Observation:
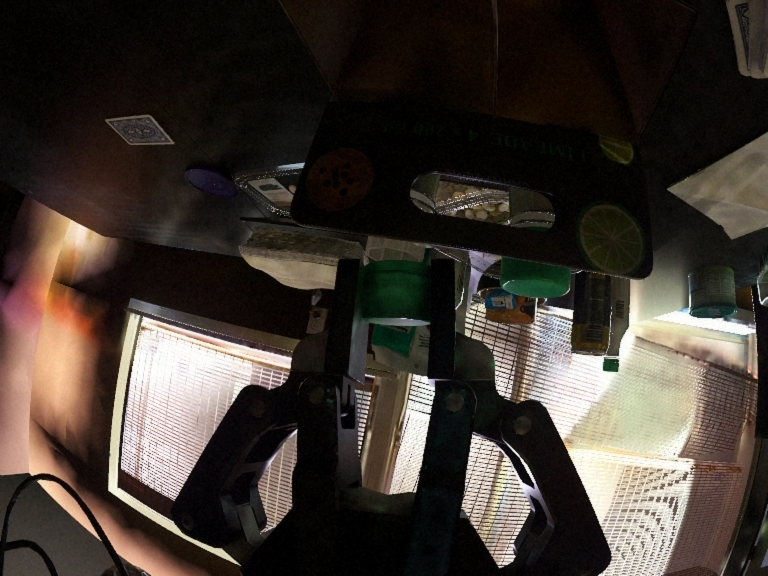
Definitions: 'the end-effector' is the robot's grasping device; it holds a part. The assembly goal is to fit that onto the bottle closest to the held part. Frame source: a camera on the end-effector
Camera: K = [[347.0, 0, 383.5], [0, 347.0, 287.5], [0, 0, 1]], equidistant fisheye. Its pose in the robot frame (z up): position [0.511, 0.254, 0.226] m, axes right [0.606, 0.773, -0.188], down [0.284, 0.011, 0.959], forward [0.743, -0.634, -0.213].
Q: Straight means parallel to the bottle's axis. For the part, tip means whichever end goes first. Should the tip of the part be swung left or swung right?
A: It should be swung right.
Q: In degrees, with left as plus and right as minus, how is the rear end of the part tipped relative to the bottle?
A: -8°
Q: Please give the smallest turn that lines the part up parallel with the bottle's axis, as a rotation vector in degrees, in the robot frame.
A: [6, -5, 0]
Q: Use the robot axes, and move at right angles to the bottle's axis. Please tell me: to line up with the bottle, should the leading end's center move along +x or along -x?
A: -x
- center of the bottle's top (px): [393, 257]
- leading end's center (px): [399, 269]
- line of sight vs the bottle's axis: 72°
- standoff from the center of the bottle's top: 3 mm
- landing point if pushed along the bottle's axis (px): [401, 260]
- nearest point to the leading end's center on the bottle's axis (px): [391, 267]
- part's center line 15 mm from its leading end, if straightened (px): [391, 312]
